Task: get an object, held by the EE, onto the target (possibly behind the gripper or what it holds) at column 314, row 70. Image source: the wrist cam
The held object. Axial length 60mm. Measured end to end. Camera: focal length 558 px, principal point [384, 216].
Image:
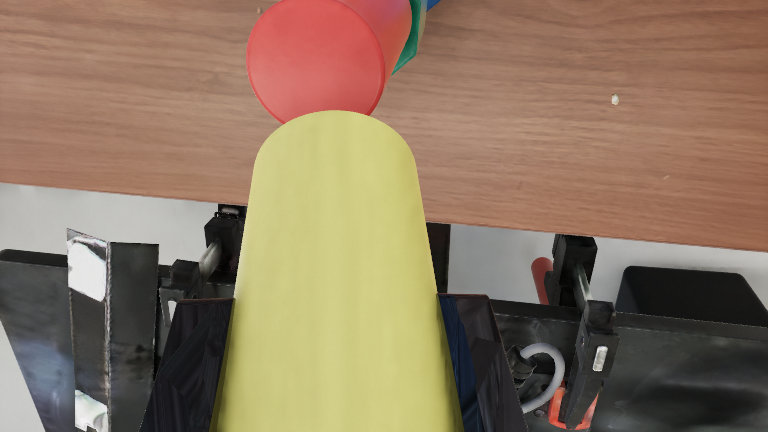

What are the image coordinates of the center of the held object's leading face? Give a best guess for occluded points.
[336, 176]

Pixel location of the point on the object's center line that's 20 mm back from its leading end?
[337, 258]

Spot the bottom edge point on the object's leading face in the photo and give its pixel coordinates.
[339, 232]

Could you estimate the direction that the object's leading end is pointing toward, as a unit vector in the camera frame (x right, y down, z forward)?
[-0.07, -0.70, 0.71]

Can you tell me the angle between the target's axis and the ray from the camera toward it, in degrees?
21°

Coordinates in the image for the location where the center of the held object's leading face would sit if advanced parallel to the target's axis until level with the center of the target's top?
[357, 133]

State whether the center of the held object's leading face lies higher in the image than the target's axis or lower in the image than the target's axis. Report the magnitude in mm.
Lower, 13.5 mm

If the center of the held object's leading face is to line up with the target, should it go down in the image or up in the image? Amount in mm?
Up, 13.5 mm

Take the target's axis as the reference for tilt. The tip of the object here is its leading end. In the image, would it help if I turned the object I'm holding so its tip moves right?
Yes

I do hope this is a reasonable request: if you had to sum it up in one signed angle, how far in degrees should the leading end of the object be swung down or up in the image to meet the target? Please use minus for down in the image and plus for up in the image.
-15°

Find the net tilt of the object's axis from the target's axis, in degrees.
19°
